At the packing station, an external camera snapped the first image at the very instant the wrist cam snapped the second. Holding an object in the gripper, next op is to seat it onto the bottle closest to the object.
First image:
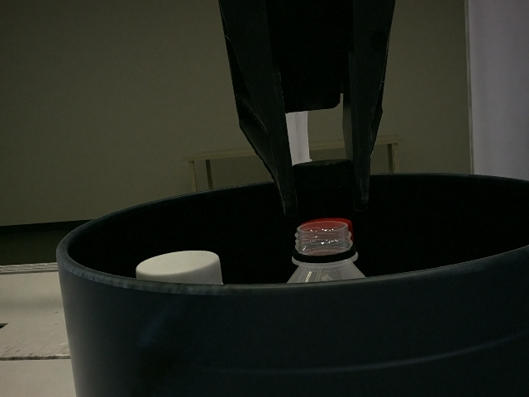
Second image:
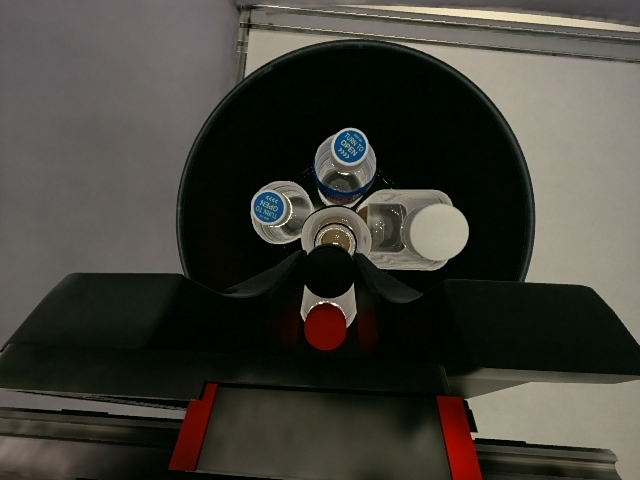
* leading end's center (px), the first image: [323, 185]
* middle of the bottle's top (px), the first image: [322, 226]
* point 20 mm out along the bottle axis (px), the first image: [318, 185]
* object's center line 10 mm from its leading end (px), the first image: [321, 165]
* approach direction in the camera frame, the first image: [0.10, 0.98, 0.16]
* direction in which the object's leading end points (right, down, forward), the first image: [0.10, 0.99, 0.13]
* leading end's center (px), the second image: [329, 268]
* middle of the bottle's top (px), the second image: [335, 245]
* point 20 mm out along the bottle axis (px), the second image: [334, 248]
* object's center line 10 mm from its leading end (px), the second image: [328, 272]
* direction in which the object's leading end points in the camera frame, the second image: [0.07, -0.09, 0.99]
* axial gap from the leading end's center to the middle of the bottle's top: 18.3 mm
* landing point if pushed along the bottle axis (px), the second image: [330, 263]
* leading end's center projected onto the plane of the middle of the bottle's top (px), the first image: [326, 220]

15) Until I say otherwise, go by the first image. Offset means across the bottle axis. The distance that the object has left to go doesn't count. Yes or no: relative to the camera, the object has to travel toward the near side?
Yes

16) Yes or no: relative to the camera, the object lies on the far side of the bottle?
Yes

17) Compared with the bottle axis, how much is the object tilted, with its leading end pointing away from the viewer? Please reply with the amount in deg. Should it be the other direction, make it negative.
-1

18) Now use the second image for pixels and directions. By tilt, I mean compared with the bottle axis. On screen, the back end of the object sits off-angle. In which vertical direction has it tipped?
Down
